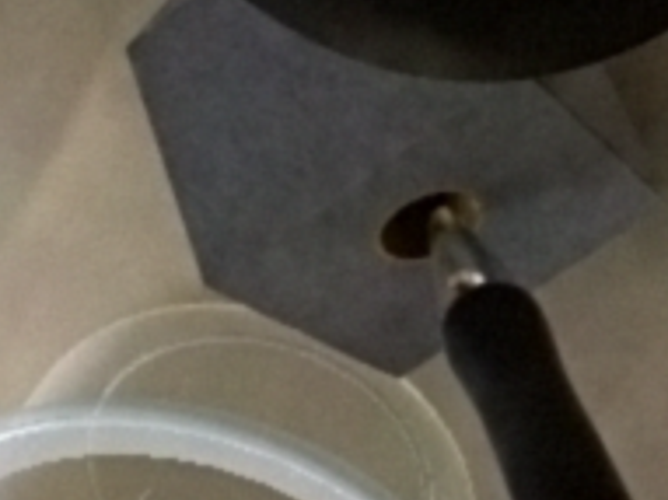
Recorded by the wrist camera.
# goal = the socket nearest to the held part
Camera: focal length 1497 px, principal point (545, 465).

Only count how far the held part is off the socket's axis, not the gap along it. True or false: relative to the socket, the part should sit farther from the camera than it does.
True

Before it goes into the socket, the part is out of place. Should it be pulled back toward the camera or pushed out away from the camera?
Pushed out

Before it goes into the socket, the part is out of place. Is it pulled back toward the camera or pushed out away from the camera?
Pulled back

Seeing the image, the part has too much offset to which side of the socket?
The right

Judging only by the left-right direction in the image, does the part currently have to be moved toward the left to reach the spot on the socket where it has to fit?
Yes

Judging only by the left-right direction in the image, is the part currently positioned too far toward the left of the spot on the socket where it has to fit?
No

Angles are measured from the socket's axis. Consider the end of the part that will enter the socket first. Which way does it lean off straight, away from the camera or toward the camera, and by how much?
Away from the camera, 14.6°
